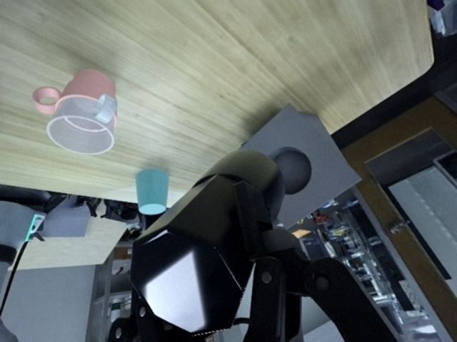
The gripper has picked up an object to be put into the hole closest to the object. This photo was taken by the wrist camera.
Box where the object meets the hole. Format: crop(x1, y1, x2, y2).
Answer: crop(80, 40, 350, 310)
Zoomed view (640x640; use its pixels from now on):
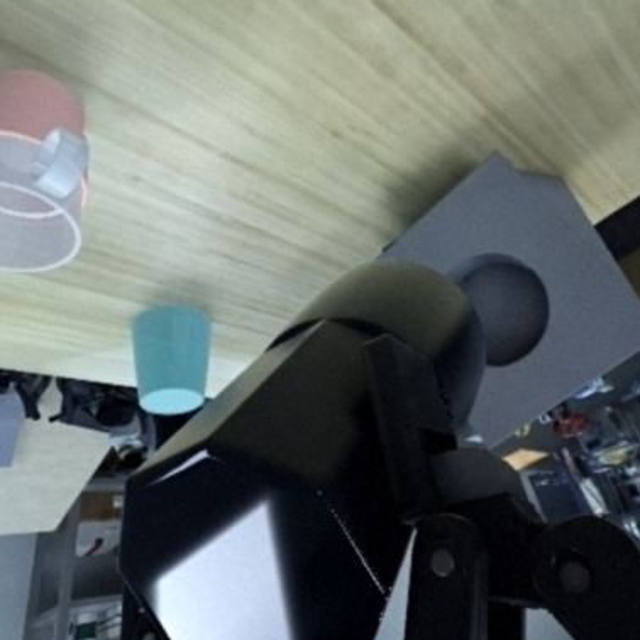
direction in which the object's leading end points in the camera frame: [0.29, -0.24, 0.93]
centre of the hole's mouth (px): (487, 310)
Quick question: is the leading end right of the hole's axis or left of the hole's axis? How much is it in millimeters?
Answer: left, 7.6 mm
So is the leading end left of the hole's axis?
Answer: yes
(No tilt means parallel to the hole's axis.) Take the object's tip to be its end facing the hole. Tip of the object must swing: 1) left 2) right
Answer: 2
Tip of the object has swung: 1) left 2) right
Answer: 1
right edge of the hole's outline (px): (549, 307)
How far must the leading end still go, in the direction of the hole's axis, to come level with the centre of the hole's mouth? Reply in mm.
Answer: Hard to tell when looking along the axis: about 138 to 173 mm. A look from the side would help.
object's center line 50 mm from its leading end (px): (360, 396)
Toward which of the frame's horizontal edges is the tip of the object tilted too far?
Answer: Toward the top edge
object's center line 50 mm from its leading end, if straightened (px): (332, 347)
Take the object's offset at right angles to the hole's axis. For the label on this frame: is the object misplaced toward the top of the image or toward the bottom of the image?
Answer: Bottom
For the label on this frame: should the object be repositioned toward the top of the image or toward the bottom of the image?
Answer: Top
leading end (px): (392, 348)
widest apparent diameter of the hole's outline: 117 px
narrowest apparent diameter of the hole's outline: 114 px
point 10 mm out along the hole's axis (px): (484, 308)
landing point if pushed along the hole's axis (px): (477, 350)
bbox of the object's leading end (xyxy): [308, 258, 486, 430]
